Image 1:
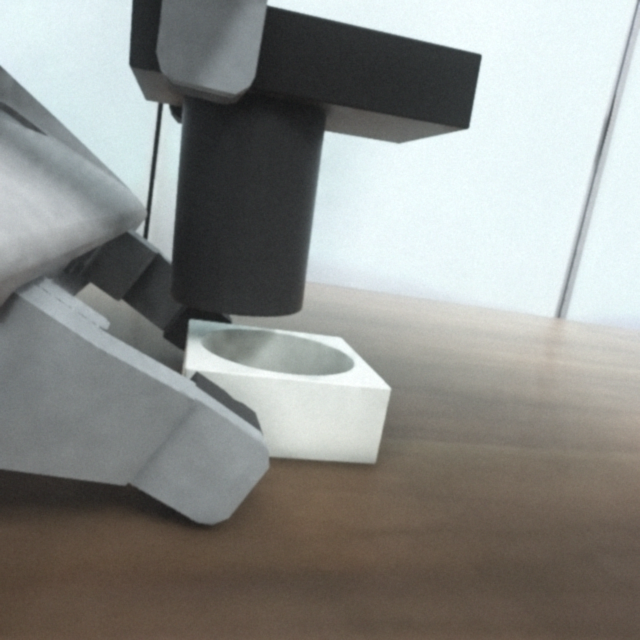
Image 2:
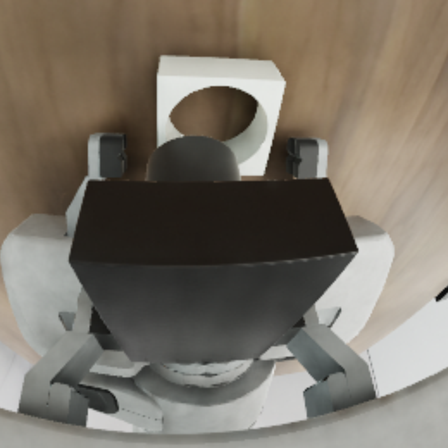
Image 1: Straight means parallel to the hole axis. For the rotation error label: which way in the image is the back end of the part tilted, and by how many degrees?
Left, 3°
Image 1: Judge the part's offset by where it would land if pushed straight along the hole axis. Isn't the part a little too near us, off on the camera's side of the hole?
No
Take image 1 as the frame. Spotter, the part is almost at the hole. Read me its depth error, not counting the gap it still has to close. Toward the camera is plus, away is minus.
-8 mm
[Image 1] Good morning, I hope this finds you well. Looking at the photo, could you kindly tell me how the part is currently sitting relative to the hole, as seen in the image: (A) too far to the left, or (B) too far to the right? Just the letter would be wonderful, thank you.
A
